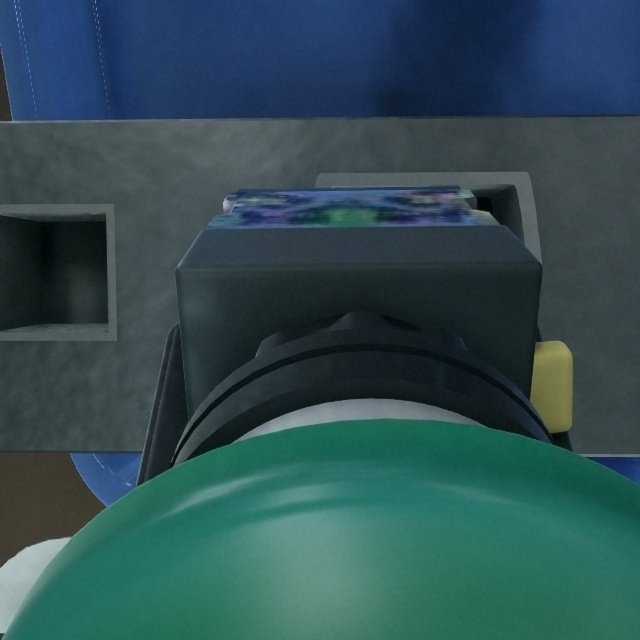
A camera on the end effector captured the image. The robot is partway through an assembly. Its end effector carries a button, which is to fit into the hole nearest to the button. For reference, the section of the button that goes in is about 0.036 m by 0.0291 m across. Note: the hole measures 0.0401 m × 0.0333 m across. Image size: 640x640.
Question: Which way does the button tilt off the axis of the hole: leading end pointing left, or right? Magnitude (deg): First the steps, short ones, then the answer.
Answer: Leading end at (348, 285)
50 mm back along its center line: (362, 488)
If it were straight, that would be at (349, 297)
The difference has a component of 14.3 px right
At about 13.16 px/mm, that's 14.3 / 13.16 = 1.1 mm
Its tail end leans asin(1.1 / 50) = 1° that way, so its leading end points left
Answer: Left, 1°
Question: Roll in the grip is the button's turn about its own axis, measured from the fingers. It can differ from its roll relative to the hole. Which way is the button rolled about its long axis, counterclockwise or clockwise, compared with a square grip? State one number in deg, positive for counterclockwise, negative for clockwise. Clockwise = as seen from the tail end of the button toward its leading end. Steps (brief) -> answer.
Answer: Across its leading end, its midline runs from (226, 286) to (471, 283)
Square in the fingers, that would run from (227, 288) to (471, 281)
So it's rolled about 1° clockwise
Answer: -1
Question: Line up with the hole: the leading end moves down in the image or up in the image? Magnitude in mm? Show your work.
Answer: Leading end at (348, 285), hole at (422, 271)
Gap along the axis ≈ 37.9 mm
Pushed straight in, it lands at (348, 281)
Its miss has a component of 9.7 px down in the image
Scale that way ≈ 5.17 px/mm
Offset = 9.7 / 5.17 = 1.9 mm
Answer: Up, 1.9 mm
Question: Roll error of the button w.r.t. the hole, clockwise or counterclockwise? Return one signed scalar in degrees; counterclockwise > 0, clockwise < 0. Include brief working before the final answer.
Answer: Across its leading end, its midline runs from (226, 286) to (471, 283)
Matched to the hole, that would run from (226, 285) to (471, 284)
So it's rolled about 0°
Answer: 0
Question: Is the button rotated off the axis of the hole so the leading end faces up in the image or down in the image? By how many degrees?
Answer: Up, 17°
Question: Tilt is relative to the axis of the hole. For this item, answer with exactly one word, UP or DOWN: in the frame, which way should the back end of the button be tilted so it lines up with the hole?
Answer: UP
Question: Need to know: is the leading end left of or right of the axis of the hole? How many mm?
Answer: Left, 14.2 mm
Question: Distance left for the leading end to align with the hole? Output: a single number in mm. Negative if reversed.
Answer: -14.2
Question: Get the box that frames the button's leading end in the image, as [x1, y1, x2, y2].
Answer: [227, 185, 471, 374]
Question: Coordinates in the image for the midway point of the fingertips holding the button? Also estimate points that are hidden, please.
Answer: (351, 367)
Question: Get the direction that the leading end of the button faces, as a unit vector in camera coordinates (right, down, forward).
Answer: [0.01, -0.36, 0.93]
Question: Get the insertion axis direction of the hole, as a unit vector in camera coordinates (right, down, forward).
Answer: [0.04, -0.07, 1.00]
